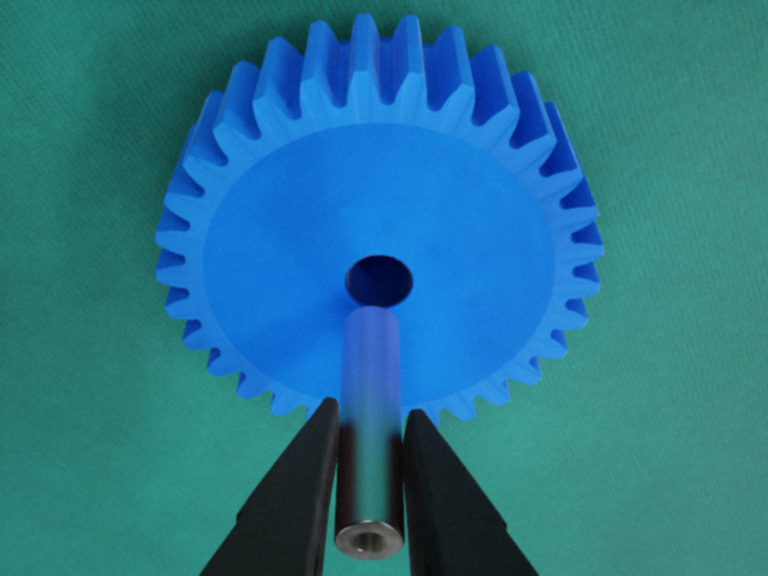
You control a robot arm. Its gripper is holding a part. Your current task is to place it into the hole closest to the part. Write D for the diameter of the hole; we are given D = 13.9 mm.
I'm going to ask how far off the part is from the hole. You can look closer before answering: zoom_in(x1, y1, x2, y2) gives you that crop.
zoom_in(270, 170, 590, 490)
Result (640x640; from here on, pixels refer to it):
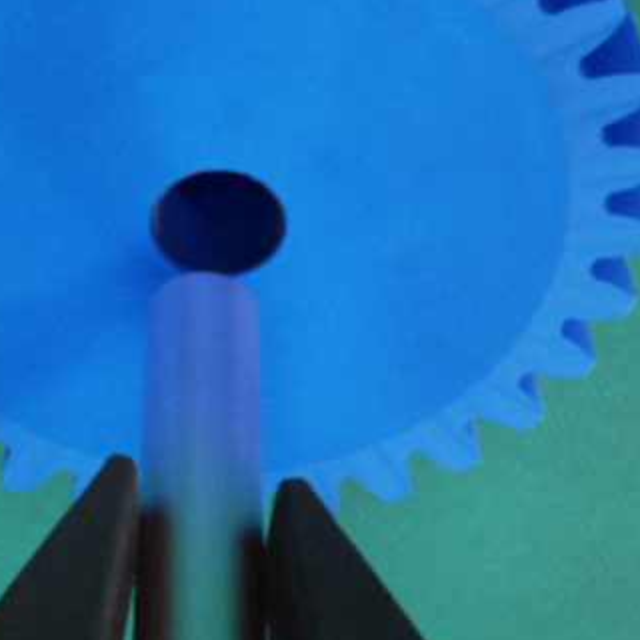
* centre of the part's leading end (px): (202,310)
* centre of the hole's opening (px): (218,225)
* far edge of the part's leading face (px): (202,349)
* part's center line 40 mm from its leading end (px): (199,615)
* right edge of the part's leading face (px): (257,310)
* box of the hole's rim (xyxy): [154, 173, 281, 275]
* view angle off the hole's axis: 37°
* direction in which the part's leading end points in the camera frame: [-0.01, -0.66, 0.75]
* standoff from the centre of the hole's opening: 6.8 mm
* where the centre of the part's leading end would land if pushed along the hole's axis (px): (202,271)
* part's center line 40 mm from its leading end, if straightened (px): (199,594)

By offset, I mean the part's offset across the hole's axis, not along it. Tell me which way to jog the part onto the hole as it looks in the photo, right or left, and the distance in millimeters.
Right, 1.7 millimeters

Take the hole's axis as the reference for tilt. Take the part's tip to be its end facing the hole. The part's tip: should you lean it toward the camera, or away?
away

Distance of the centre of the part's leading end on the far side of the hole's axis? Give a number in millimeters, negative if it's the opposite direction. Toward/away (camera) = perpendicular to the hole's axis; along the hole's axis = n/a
6.4

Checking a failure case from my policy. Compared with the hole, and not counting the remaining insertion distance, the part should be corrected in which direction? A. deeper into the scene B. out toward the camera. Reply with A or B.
B
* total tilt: 4°
